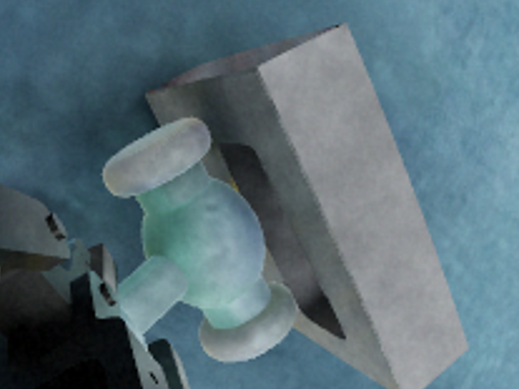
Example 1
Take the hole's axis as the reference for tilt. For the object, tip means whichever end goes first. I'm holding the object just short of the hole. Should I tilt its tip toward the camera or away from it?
Toward the camera.
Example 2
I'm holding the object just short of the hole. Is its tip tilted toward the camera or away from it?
Away from the camera.
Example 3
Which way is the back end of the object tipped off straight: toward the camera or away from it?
The back end is tipped toward the camera.
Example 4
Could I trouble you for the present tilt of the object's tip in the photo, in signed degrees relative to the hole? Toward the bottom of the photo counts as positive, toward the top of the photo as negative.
-9°
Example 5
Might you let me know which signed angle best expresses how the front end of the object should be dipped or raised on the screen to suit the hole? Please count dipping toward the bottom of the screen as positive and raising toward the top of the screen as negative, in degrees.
+9°
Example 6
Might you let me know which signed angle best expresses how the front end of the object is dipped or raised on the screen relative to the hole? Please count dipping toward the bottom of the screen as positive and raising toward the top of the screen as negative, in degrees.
-9°
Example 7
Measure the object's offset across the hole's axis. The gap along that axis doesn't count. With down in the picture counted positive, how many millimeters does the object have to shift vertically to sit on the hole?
17 mm
